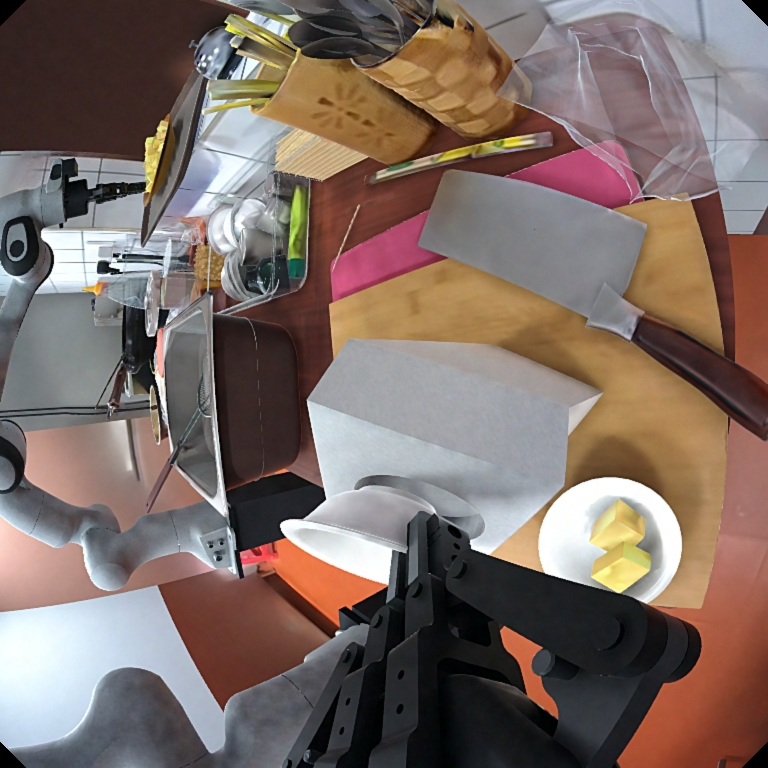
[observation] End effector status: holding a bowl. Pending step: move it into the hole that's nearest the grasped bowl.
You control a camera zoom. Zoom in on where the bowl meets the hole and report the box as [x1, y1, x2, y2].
[230, 370, 550, 690]
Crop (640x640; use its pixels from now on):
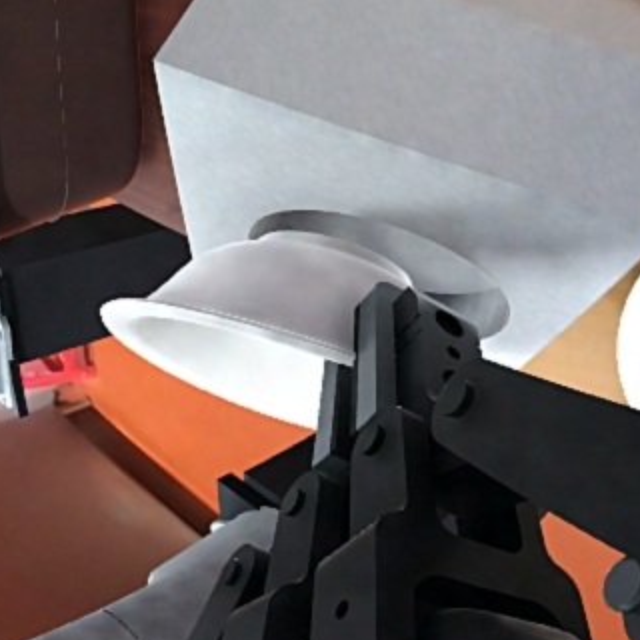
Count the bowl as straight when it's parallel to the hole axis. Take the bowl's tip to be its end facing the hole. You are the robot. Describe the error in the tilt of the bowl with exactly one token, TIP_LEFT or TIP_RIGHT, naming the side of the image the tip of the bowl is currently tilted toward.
TIP_LEFT
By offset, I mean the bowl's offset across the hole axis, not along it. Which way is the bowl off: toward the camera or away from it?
Toward the camera, 8.0 mm.
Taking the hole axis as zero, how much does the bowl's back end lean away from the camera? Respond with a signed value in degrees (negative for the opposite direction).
2
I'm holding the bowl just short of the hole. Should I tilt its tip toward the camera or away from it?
Away from the camera.
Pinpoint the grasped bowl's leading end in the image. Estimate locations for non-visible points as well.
[333, 269]
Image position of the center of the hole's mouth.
[375, 285]
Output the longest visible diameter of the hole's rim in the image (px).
273 px
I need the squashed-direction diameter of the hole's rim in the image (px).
106 px
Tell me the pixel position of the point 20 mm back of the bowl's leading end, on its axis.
[309, 342]
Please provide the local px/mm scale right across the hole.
3.8
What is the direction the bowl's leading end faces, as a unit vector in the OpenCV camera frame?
[0.30, -0.73, 0.61]
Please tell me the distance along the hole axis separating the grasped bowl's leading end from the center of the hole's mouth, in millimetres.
3.1 mm
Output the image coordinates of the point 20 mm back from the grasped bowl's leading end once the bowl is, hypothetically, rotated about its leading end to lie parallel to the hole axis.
[304, 339]
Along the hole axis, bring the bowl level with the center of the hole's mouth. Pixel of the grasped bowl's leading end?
[337, 259]
